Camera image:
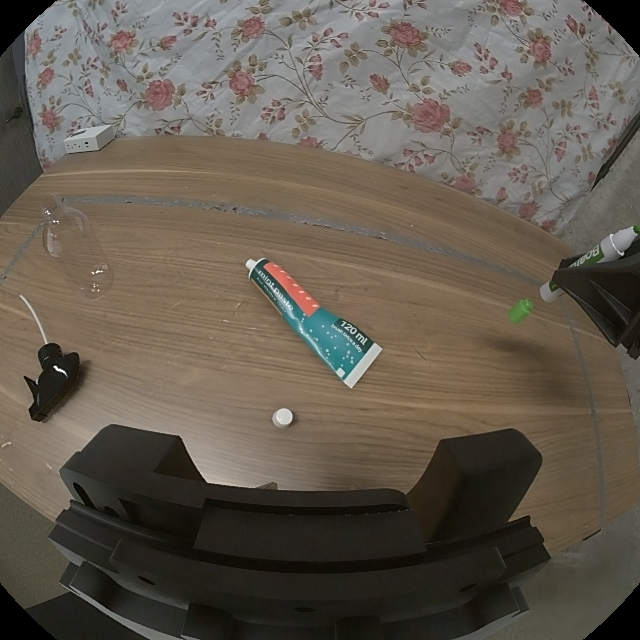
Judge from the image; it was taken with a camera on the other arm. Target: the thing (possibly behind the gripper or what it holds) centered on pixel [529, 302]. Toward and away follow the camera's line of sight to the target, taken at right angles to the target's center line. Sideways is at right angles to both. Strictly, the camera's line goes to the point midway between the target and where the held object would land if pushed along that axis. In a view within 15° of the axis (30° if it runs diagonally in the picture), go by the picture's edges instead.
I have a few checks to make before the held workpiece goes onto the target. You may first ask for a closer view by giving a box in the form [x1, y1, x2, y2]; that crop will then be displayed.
[490, 240, 590, 340]
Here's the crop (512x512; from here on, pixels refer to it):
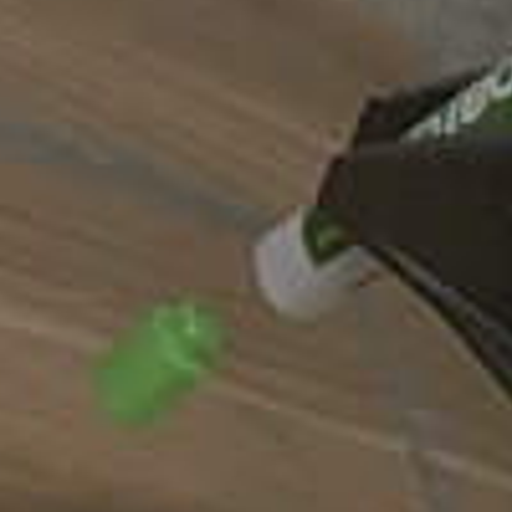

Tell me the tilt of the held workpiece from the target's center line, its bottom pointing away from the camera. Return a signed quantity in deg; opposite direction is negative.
14

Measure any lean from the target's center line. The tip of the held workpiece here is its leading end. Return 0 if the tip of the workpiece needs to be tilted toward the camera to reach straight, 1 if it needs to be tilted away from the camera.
0

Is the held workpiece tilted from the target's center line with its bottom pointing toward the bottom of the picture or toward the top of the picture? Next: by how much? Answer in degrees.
7° up

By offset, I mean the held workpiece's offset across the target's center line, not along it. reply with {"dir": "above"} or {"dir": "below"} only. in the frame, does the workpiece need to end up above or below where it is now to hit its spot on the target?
{"dir": "above"}

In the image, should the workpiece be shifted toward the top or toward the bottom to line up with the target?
Toward the top

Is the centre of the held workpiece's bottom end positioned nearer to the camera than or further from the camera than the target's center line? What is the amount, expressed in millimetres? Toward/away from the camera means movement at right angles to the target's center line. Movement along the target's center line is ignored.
3.8 mm nearer

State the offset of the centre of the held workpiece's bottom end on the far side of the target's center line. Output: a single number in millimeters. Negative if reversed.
-3.8

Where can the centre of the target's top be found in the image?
(204, 321)

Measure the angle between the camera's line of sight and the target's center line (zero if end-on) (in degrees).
61

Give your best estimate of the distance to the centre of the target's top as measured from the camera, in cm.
30.8 cm

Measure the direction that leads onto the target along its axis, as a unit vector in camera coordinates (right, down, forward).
[-0.17, 0.51, 0.84]

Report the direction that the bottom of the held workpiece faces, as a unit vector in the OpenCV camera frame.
[-0.02, 0.32, 0.95]

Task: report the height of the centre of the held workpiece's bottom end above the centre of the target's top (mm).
22.6

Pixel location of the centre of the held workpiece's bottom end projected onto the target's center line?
(278, 253)

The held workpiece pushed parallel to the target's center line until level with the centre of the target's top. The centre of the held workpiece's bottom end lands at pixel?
(210, 345)
